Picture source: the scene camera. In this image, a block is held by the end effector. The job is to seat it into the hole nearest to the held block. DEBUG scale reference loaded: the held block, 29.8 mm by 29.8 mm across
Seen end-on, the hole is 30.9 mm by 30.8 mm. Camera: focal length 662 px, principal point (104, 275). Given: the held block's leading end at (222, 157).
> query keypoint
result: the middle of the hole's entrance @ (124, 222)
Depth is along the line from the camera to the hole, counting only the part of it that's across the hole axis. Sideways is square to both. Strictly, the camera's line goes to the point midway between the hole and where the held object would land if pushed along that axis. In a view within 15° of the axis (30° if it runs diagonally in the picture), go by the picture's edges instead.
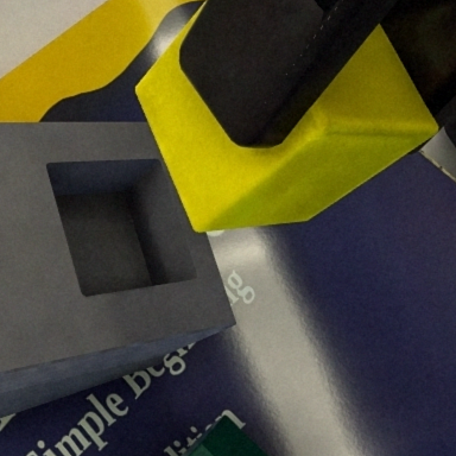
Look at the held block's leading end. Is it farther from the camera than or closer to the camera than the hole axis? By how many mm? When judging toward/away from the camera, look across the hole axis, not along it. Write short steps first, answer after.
Leading end at (222, 157), hole at (124, 222)
Gap along the axis ≈ 31.9 mm
Pushed straight in, it lands at (136, 225)
Its miss has a component of 7.6 px farther from the camera
Scale that way ≈ 3.49 px/mm
Offset = 7.6 / 3.49 = 2.2 mm
So: 2.2 mm farther
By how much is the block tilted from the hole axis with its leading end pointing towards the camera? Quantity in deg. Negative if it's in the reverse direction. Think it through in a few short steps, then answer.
Leading end at (222, 157)
10 mm back along its center line: (257, 125)
If it were straight, that would be at (257, 130)
The difference has a component of 3.7 px farther from the camera
At about 3.73 px/mm, that's 3.7 / 3.73 = 1.0 mm
Its rear end leans asin(1.0 / 10) = 6° that way, so its leading end points closer to the camera
So: 6
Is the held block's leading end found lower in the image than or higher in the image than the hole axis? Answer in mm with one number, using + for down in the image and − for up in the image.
2.2
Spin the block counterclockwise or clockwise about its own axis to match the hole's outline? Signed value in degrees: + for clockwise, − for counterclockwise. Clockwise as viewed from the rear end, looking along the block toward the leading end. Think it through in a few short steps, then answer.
Across its leading end, its midline runs from (192, 91) to (254, 228)
Matched to the hole, that would run from (193, 92) to (253, 228)
So it's rolled about 1° counterclockwise
So: 1
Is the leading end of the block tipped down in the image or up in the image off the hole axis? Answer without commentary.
Down
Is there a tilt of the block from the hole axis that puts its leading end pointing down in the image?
Yes
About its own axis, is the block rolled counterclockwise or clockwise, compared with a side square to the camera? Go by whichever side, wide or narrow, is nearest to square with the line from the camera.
Clockwise
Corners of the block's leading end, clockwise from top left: (131, 88), (245, 95), (307, 222), (192, 235)
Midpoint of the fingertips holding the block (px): (296, 115)
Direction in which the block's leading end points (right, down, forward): [-0.48, 0.42, 0.77]
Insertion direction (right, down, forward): [-0.46, 0.33, 0.82]
